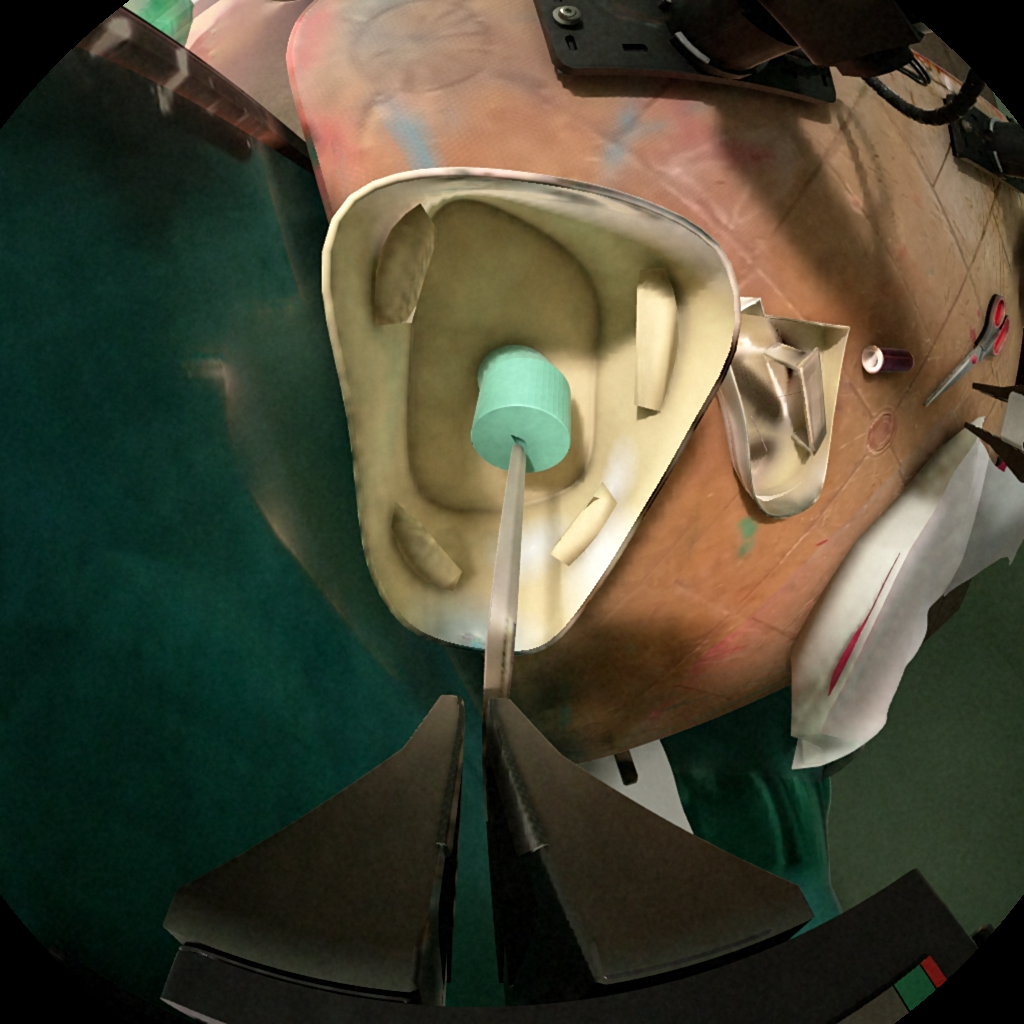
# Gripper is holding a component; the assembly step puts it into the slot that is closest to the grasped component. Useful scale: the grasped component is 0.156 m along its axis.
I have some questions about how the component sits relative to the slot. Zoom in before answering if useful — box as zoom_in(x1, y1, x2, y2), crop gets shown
zoom_in(450, 410, 560, 520)
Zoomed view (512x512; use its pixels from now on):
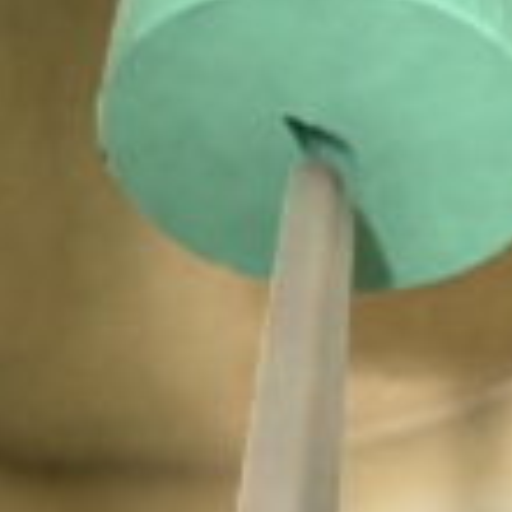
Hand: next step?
Swing the component's rear end 18° away from the viewer, pivoting on its leading end. Move the component 0.0019 m toward the viewer. Then push it straight in.
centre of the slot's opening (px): (327, 149)
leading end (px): (326, 171)
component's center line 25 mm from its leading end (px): (314, 312)
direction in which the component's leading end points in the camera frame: [0.06, -0.62, 0.78]
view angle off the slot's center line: 48°
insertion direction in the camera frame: [0.09, -0.83, 0.55]
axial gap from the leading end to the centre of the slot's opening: 0.0012 m
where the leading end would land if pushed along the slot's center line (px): (327, 162)
